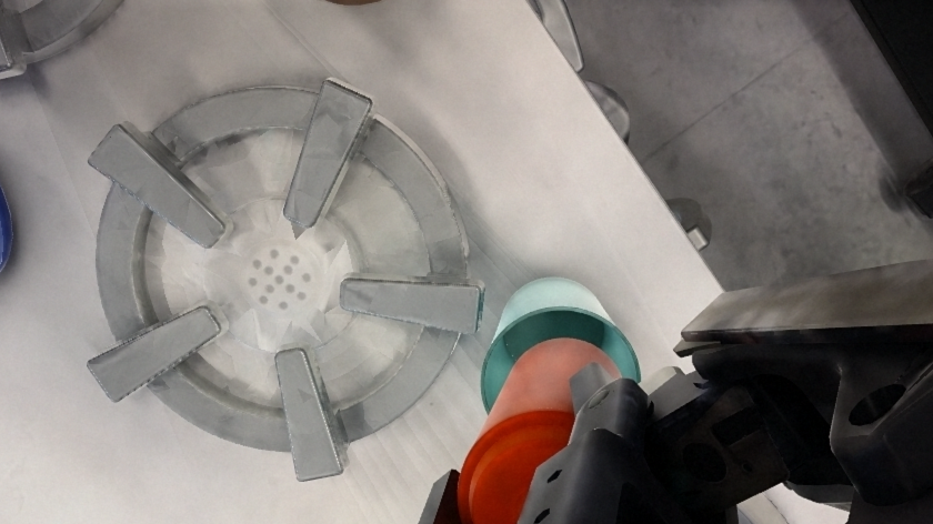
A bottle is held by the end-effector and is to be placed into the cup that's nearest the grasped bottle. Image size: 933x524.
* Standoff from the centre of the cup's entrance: 11.0 mm
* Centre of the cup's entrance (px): (560, 384)
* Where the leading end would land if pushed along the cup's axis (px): (563, 384)
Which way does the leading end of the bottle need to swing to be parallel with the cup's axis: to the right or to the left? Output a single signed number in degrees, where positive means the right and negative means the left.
-4
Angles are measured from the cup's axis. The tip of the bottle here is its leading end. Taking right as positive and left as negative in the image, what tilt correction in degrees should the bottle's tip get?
-4°
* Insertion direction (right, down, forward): [0.01, -0.23, 0.97]
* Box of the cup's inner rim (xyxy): [484, 310, 637, 456]
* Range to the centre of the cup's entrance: 25.9 cm
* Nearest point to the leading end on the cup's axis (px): (562, 396)
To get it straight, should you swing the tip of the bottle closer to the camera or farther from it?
closer
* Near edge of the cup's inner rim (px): (550, 310)
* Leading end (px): (565, 396)
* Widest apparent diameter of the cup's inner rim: 153 px
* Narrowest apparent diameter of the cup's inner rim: 145 px
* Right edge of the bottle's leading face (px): (625, 388)
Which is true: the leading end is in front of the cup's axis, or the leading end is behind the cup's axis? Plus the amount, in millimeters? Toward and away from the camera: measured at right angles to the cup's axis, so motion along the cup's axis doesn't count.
In front, 0.1 mm
